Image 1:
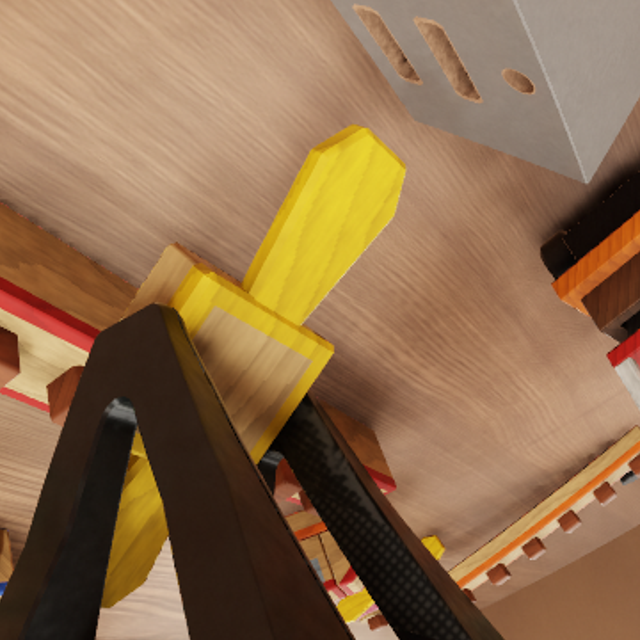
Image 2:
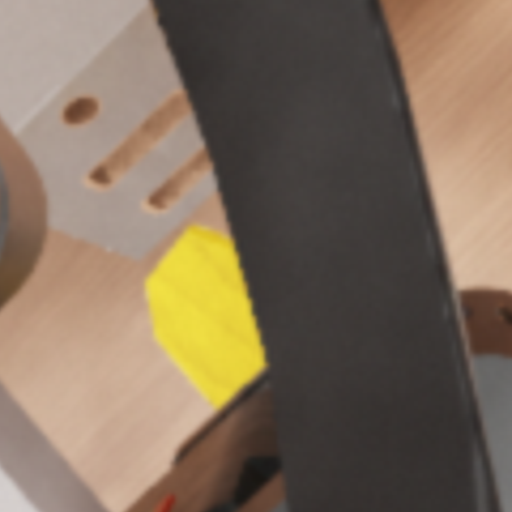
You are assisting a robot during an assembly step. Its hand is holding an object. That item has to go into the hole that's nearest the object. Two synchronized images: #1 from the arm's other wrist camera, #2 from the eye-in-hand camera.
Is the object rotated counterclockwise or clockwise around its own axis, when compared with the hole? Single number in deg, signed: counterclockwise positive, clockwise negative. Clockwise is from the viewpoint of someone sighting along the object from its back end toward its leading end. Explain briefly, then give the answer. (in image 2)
Across its leading end, its midline runs from (149, 285) to (200, 220)
Matched to the hole, that would run from (144, 284) to (205, 222)
So it's rolled about 9° counterclockwise
So: 9
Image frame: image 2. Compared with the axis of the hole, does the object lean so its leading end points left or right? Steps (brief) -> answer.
Leading end at (174, 253)
10 mm back along its center line: (207, 302)
If it were straight, that would be at (202, 305)
The difference has a component of 5.8 px right
At about 6.97 px/mm, that's 5.8 / 6.97 = 0.8 mm
Its back end leans asin(0.8 / 10) = 5° that way, so its leading end points left
So: left
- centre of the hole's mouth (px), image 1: (449, 62)
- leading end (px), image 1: (381, 144)
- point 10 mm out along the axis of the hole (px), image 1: (419, 103)
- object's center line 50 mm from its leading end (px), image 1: (211, 395)
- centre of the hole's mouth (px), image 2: (141, 140)
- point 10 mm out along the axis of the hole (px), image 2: (167, 186)
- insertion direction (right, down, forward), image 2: [-0.40, -0.70, 0.59]
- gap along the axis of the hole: 21.2 mm
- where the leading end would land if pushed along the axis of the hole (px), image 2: (120, 152)
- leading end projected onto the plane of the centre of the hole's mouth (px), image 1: (448, 50)
